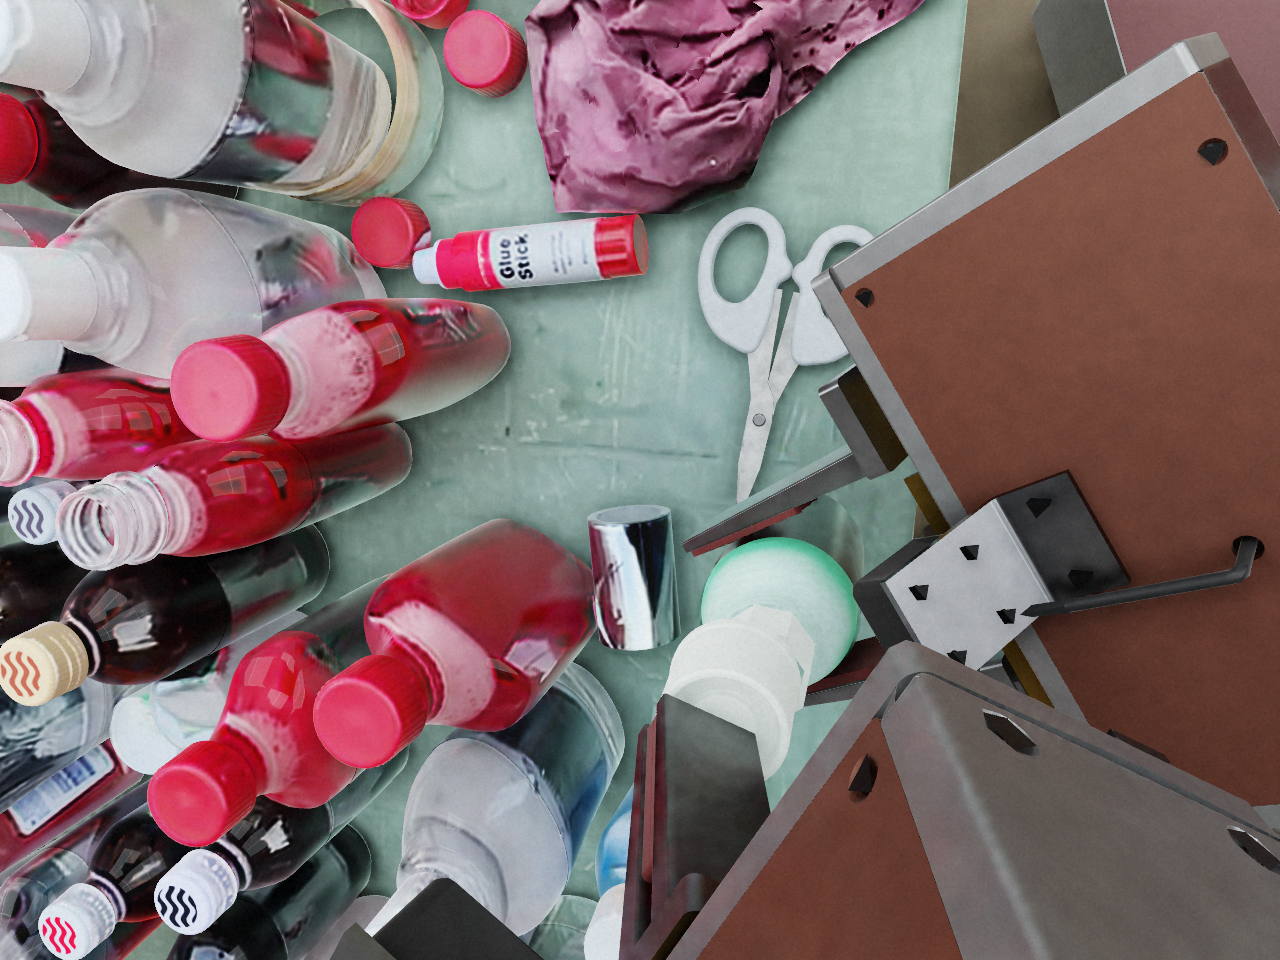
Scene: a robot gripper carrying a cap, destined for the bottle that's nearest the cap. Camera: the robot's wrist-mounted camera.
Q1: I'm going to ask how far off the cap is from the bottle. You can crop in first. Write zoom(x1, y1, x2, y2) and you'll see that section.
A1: zoom(620, 550, 840, 770)
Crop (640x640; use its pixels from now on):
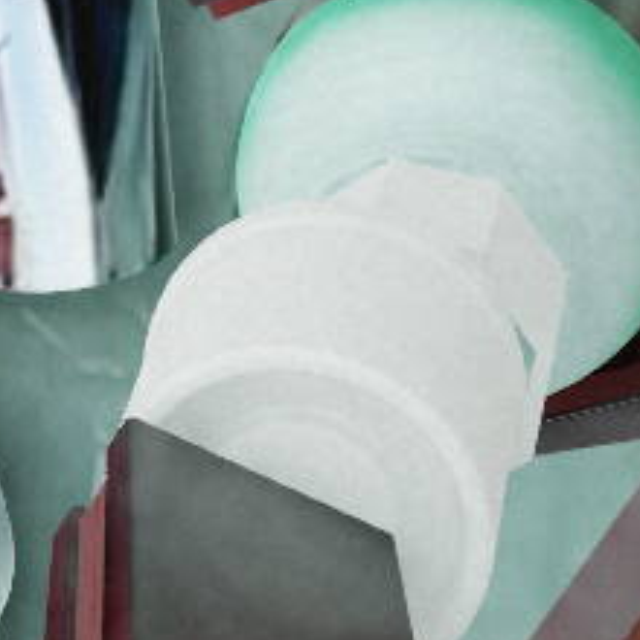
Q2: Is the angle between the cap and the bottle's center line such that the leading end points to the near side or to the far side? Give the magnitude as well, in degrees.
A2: Near side, 3°
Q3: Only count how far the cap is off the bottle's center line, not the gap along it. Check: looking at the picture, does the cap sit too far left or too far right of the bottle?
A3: Too far left
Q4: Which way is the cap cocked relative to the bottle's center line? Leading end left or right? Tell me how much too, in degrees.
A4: Left, 3°
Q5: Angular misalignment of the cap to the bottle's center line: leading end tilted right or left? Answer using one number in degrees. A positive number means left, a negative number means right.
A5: +3
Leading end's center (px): [336, 367]
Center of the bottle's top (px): [400, 370]
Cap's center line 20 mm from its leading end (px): [304, 489]
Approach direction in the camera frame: [0.25, -0.20, 0.95]
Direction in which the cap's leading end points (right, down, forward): [0.22, -0.26, 0.94]
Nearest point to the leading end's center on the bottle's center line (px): [394, 387]
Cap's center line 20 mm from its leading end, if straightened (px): [296, 473]
